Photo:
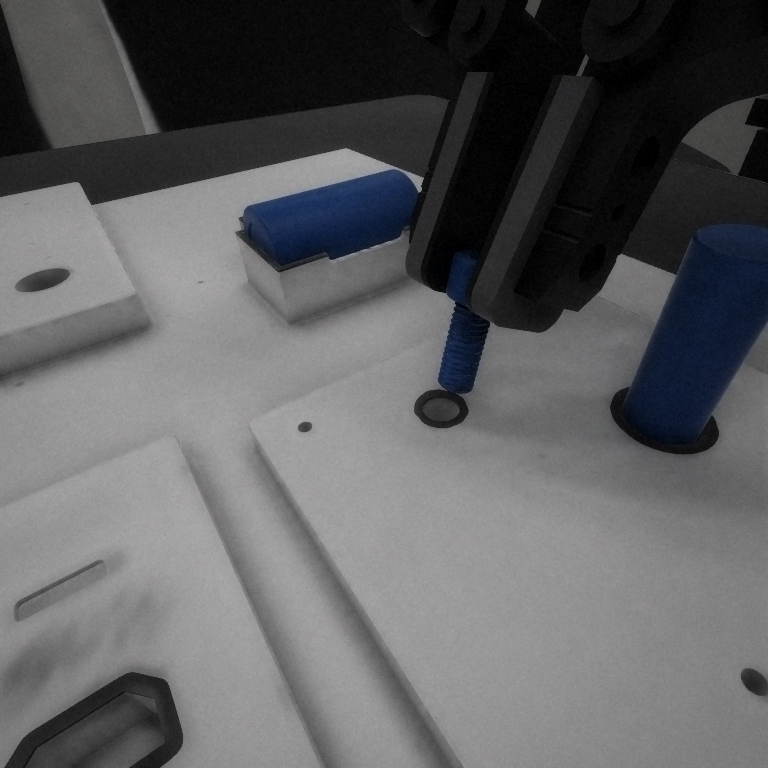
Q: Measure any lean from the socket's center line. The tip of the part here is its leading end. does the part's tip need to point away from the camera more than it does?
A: yes

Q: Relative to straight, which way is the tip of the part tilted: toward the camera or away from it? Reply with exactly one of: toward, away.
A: toward

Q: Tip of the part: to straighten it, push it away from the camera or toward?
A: Away

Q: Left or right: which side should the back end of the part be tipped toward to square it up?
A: Left

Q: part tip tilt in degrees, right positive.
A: -8.4

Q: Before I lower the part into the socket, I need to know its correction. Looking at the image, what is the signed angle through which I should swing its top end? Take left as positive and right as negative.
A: 8.4°

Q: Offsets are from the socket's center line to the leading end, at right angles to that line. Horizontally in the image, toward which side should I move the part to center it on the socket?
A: The left.

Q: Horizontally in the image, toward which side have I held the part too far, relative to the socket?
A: The right.

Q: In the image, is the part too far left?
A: No
